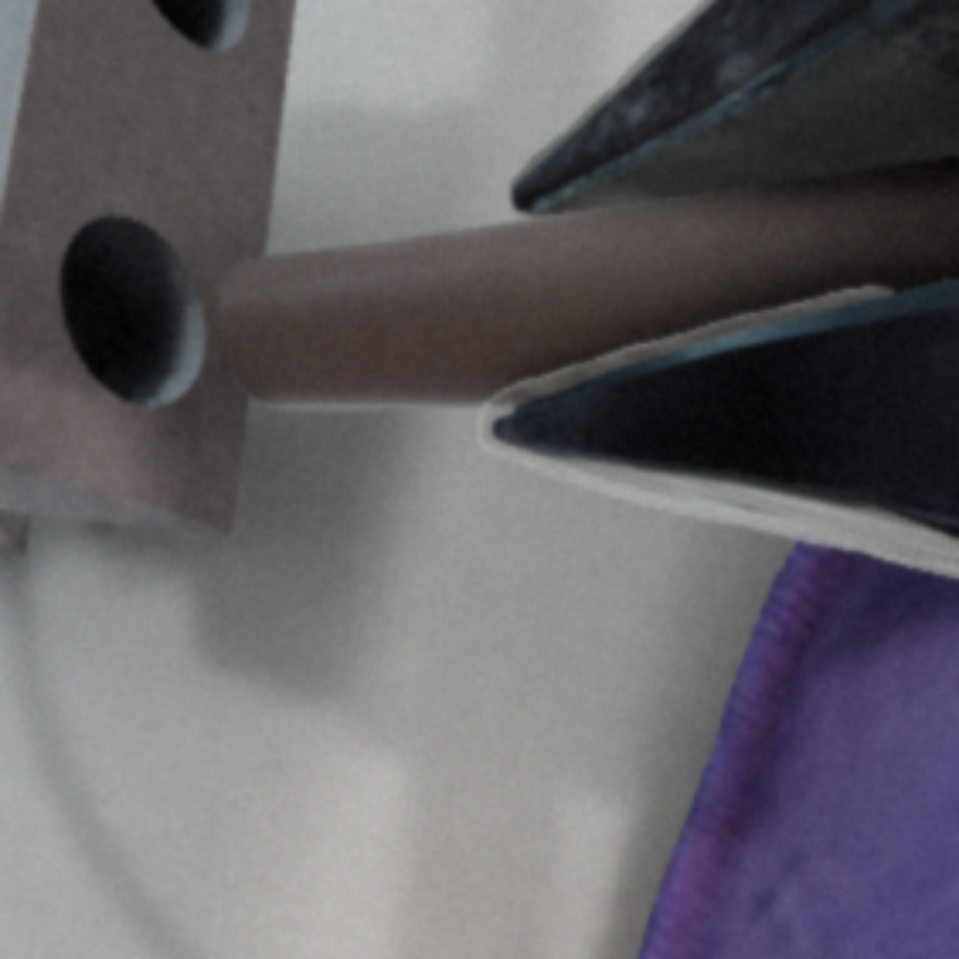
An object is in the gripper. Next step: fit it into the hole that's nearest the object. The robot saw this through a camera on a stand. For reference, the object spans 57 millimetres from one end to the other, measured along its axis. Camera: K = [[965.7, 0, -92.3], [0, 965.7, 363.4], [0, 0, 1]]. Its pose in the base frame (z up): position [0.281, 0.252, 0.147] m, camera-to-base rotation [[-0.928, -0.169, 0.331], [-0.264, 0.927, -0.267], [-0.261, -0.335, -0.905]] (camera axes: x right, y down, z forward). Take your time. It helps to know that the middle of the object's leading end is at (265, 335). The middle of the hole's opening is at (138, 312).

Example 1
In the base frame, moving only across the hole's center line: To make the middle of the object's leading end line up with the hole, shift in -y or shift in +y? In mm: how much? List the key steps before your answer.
Move down in the image ≈ -2.8 mm, along [-0.24, 0.90, -0.37]
Move away from the camera ≈ -9.1 mm, along [-0.49, -0.44, -0.75]
y: -2.8 × 0.9 + -9.1 × -0.44 = 1.5 mm
Answer: +y, 1.5 mm
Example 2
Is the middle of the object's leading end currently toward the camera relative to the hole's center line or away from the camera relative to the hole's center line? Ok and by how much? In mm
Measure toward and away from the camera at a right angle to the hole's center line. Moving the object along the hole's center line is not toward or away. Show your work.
Leading end at (265, 335), hole at (138, 312)
Gap along the axis ≈ 6.0 mm
Pushed straight in, it lands at (204, 339)
Its miss has a component of 63.5 px away from the camera
Scale that way ≈ 6.95 px/mm
Offset = 63.5 / 6.95 = 9.1 mm
Answer: away, 9.1 mm
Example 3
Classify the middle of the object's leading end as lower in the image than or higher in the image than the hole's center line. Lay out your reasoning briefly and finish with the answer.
Leading end at (265, 335), hole at (138, 312)
Gap along the axis ≈ 6.0 mm
Pushed straight in, it lands at (204, 339)
Its miss has a component of 32.9 px down in the image
Scale that way ≈ 11.57 px/mm
Offset = 32.9 / 11.57 = 2.8 mm
Answer: lower
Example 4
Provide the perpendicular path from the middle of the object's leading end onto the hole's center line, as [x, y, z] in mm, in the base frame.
[5.2, 1.5, 7.9]
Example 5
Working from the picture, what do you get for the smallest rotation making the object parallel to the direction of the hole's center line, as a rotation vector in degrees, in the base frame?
[0, -1, 0]
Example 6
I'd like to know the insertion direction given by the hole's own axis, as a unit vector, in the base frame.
[0.83, 0.00, -0.55]
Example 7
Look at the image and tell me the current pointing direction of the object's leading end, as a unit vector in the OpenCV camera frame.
[-0.62, 0.04, 0.79]
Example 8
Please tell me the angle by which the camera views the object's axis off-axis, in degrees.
58 degrees
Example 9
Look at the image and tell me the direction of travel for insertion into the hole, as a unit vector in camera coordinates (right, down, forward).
[-0.63, 0.04, 0.78]
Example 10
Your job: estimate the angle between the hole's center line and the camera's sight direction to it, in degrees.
53 degrees
